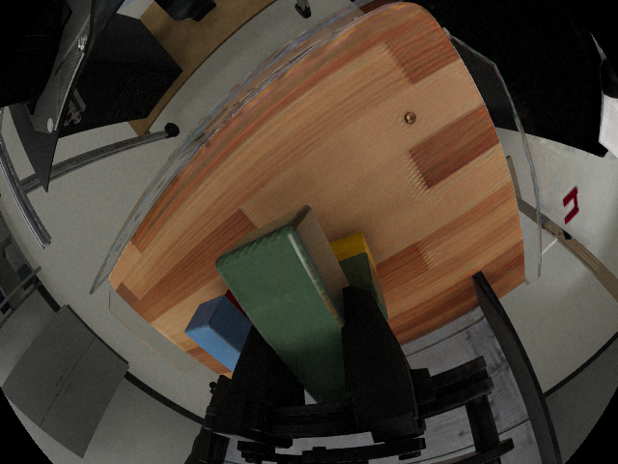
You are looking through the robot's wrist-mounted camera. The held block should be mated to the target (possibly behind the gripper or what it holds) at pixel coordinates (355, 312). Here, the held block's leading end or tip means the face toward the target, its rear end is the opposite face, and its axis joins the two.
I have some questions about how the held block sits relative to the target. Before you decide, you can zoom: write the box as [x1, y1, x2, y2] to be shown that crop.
[180, 130, 450, 400]
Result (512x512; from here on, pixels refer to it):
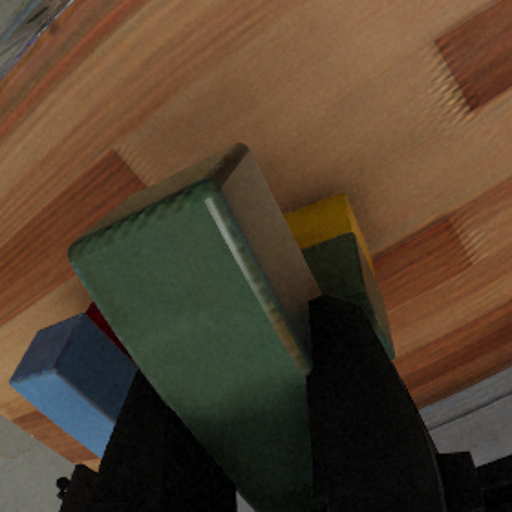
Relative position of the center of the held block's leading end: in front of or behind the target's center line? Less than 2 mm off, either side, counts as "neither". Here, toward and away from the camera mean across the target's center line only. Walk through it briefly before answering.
Leading end at (274, 334), target at (332, 346)
Gap along the axis ≈ 8.6 mm
Pushed straight on, it lands at (275, 309)
Its miss has a component of 38.7 px toward the viewer
Scale that way ≈ 2.68 px/mm
Offset = 38.7 / 2.68 = 14.4 mm
So: in front
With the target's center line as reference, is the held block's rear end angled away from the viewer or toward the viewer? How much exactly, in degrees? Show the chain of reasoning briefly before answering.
If it were straight, the held block would be seen about 46° from end-on
It's seen about 36° from end-on
Its rear end leans 46 - 36 = 10° toward the viewer, so its leading end points away from the viewer
So: toward, 10°
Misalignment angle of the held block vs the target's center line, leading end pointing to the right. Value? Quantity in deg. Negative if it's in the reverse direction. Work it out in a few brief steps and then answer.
Leading end at (274, 334)
20 mm back along its center line: (262, 391)
If it were straight, that would be at (270, 403)
The difference has a component of 6.8 px to the left
At about 5.0 px/mm, that's 6.8 / 5.0 = 1.4 mm
Its rear end leans asin(1.4 / 20) = 4° that way, so its leading end points to the right
So: 4
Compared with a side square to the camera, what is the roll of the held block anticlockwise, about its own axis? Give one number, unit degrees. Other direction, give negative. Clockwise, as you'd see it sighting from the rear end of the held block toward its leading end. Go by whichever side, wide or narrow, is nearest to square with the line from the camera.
35
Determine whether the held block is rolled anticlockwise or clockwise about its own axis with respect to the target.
clockwise
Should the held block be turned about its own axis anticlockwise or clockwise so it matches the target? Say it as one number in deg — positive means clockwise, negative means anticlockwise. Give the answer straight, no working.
-3
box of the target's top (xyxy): [256, 289, 401, 390]
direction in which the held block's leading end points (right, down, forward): [0.17, -0.30, 0.94]
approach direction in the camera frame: [0.09, -0.47, 0.88]
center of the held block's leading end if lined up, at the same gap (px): (334, 370)
